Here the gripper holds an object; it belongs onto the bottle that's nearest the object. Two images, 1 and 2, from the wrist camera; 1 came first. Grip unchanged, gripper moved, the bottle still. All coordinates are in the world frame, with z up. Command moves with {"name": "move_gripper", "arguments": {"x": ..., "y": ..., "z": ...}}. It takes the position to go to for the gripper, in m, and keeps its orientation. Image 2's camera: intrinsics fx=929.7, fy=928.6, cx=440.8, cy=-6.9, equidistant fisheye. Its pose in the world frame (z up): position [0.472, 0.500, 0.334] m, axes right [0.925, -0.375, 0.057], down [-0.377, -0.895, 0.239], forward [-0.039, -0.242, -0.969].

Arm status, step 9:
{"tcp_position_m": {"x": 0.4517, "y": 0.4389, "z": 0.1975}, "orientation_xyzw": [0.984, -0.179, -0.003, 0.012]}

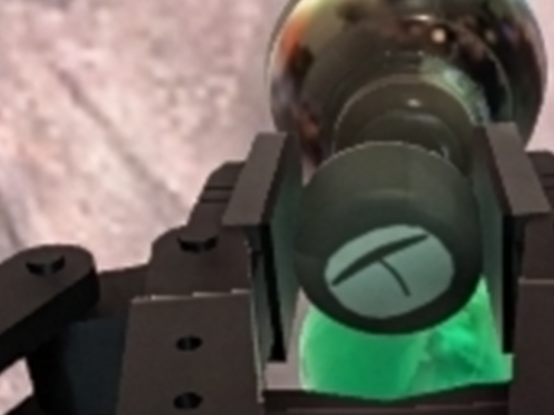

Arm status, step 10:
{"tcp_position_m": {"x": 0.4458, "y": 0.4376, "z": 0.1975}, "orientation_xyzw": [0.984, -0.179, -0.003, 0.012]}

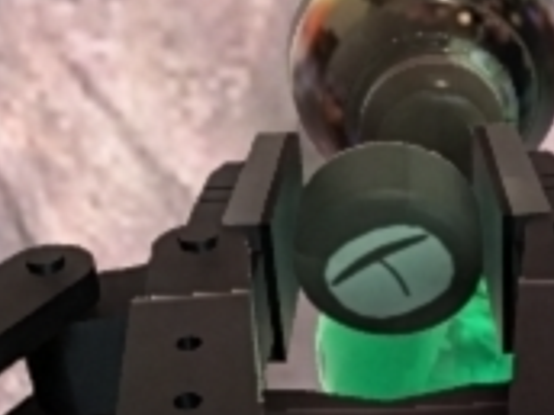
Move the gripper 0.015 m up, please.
{"name": "move_gripper", "arguments": {"x": 0.4458, "y": 0.4376, "z": 0.2125}}

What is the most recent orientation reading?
[0.984, -0.179, -0.003, 0.012]
